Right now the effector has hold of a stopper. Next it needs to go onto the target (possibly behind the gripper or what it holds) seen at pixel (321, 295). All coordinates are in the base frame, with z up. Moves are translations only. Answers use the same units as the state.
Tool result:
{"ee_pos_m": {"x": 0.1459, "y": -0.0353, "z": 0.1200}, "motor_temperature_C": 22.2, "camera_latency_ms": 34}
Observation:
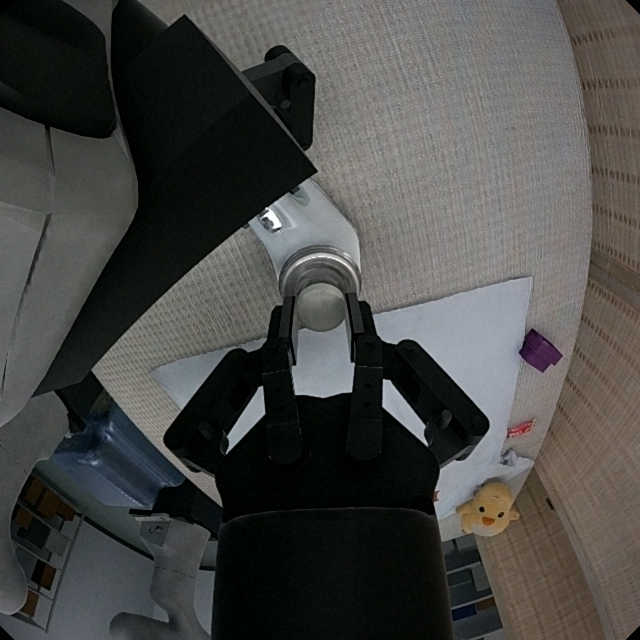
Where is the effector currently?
{"x": 0.1459, "y": -0.0353, "z": 0.1200}
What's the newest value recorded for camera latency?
34 ms
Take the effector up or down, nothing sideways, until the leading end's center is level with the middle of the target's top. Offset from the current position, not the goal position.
{"x": 0.0000, "y": 0.0000, "z": -0.0055}
